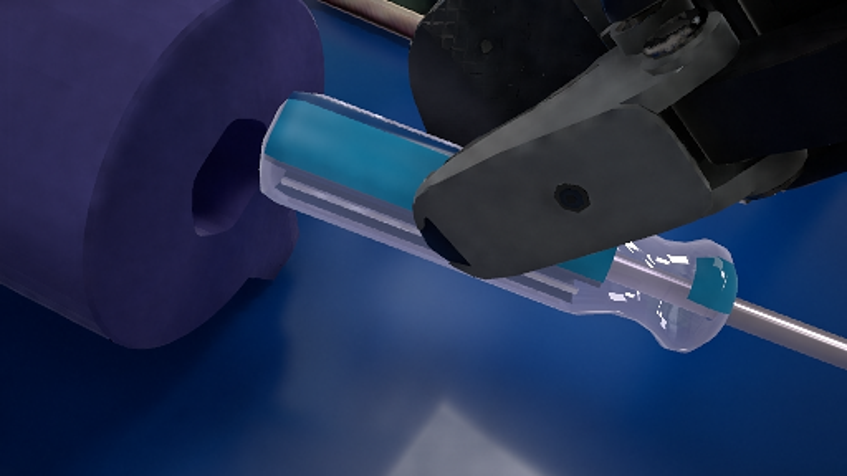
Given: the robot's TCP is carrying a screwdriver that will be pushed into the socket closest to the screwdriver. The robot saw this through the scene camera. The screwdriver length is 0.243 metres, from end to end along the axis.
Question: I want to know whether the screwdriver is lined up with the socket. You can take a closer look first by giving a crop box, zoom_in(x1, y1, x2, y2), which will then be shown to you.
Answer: zoom_in(40, 0, 460, 420)
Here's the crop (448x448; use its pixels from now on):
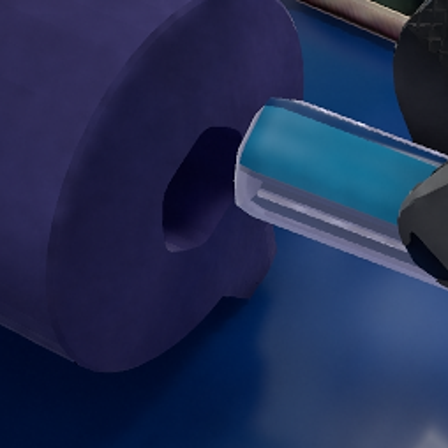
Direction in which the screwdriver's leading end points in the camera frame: [-0.94, -0.35, 0.01]
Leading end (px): x=250, y=148

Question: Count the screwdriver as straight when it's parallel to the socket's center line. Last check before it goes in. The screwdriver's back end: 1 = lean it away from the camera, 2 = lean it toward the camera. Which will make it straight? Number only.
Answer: 2

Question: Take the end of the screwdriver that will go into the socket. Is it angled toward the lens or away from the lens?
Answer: Toward the lens

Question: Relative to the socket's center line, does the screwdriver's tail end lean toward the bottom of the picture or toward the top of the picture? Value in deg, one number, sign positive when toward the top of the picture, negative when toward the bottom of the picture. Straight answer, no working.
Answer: 3

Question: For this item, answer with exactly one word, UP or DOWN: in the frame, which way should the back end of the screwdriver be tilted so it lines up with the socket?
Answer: DOWN

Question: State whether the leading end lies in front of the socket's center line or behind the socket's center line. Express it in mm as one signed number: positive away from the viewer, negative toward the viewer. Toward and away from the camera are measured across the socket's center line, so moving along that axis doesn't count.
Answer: 1.9

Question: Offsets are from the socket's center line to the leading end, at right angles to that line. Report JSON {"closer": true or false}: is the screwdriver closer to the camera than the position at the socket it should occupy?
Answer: {"closer": false}
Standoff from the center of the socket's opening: 3.7 mm
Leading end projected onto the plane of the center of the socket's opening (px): x=232, y=140
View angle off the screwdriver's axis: 74°
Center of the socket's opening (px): x=205, y=189
